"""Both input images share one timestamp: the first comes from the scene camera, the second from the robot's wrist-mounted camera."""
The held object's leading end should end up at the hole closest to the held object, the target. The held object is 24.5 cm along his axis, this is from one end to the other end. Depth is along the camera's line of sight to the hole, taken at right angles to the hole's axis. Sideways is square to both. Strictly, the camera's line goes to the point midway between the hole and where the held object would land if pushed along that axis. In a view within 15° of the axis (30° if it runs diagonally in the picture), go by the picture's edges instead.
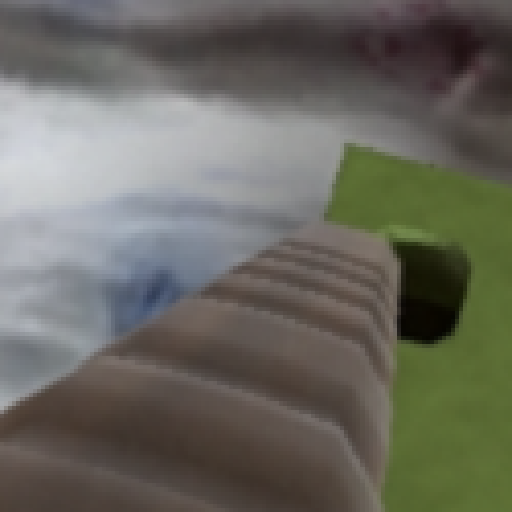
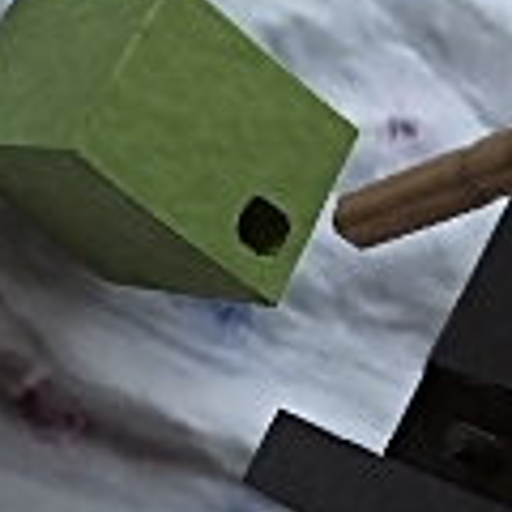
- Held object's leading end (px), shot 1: (336,282)
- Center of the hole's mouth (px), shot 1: (409,284)
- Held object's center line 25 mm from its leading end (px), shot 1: (313,323)
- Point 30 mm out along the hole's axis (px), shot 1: (401,185)
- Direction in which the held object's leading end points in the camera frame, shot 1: [0.15, -0.02, 0.99]
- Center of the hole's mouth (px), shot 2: (263,227)
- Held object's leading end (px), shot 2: (352,222)
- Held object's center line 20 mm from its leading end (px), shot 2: (443,188)
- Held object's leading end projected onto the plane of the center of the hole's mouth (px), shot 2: (291,220)
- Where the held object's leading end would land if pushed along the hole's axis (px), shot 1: (349,320)
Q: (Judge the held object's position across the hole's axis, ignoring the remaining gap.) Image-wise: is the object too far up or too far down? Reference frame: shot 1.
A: Too far down
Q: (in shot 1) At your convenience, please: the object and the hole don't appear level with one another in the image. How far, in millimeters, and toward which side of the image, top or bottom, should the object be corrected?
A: Toward the top, 2.4 mm
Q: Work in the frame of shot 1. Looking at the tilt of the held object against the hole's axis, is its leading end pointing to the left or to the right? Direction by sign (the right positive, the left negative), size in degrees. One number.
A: -1
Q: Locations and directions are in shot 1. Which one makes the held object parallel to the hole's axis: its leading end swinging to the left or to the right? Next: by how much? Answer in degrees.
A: 1° right
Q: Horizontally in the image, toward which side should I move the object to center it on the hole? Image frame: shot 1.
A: The right.
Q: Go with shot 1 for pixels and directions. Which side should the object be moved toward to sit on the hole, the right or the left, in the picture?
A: right
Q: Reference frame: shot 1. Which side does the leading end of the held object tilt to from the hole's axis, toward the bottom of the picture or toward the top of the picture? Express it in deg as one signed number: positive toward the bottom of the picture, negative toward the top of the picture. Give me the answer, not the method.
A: -15
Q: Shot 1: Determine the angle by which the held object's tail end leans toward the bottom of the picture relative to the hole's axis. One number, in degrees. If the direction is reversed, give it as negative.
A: 15
